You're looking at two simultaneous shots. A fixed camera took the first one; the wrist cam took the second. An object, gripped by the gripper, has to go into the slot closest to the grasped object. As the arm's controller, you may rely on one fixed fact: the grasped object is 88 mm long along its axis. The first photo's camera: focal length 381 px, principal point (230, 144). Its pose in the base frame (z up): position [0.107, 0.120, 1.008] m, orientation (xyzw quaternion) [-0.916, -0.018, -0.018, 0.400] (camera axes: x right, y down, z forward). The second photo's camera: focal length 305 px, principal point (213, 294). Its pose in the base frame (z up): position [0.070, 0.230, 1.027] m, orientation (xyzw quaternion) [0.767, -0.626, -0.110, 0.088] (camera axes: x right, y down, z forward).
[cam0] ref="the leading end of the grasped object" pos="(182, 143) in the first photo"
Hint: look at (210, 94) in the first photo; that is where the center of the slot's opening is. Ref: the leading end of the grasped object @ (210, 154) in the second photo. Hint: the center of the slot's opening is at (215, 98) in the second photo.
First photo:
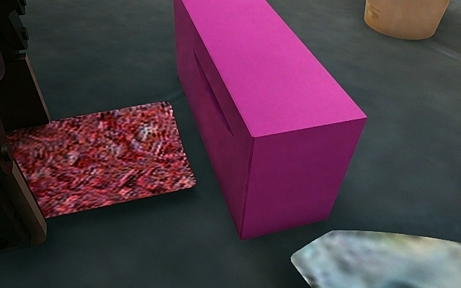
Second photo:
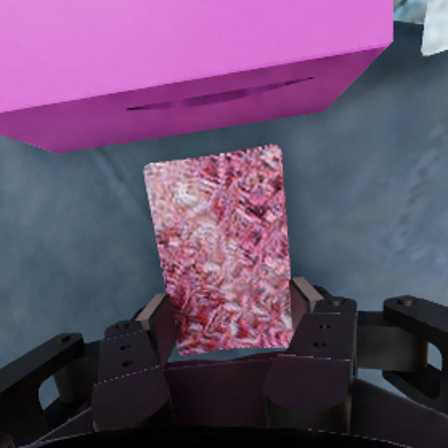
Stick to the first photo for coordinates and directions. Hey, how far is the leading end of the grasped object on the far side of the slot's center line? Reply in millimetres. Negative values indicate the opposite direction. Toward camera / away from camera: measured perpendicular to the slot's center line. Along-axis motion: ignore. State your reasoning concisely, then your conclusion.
The first photo: leading end at (182, 143), slot at (210, 94)
The second photo: leading end at (210, 154), slot at (215, 98)
Let g be the gap along the axis, d the offset away from the first photo's camera, and s the offset downward in the first photo
s ≈ 17.8 mm
In the first photo it looks 15.2 mm out along the axis: 0.98 g + 0.22 d - 0.01 s = 15.2
In the second photo it looks -4.6 mm across the axis (right is positive): -0.76 d + 0.65 s = -4.6
Solving: g = 10.9 mm, d = 21.3 mm
Answer: 21.3

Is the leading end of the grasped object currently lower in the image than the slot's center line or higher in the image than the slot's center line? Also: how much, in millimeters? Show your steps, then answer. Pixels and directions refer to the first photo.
Leading end at (182, 143), slot at (210, 94)
Gap along the axis ≈ 10.9 mm
Pushed straight in, it lands at (206, 138)
Its miss has a component of 42.7 px toward the bottom of the picture
Scale that way ≈ 2.4 px/mm
Offset = 42.7 / 2.4 = 17.8 mm
Answer: Lower, 17.8 mm

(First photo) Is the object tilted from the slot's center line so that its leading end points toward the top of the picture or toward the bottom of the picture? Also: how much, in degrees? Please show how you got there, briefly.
Leading end at (182, 143)
50 mm back along its center line: (62, 166)
If it were straight, that would be at (61, 164)
The difference has a component of 2.3 px toward the bottom of the picture
At about 2.45 px/mm, that's 2.3 / 2.45 = 0.9 mm
Its back end leans asin(0.9 / 50) = 1° that way, so its leading end points toward the top of the picture
Answer: Up, 1 degree

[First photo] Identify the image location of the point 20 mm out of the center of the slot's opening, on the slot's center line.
(159, 102)

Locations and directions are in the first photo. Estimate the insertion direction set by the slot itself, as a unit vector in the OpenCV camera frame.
[0.95, -0.17, 0.25]

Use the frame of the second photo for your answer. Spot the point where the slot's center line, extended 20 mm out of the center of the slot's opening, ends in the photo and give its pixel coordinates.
(223, 168)

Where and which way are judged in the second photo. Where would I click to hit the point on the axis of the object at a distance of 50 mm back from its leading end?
(226, 274)

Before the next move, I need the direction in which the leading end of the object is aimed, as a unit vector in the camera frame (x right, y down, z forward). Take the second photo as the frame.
[-0.14, -0.95, -0.28]

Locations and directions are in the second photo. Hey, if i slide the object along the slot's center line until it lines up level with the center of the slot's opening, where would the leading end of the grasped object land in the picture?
(206, 124)
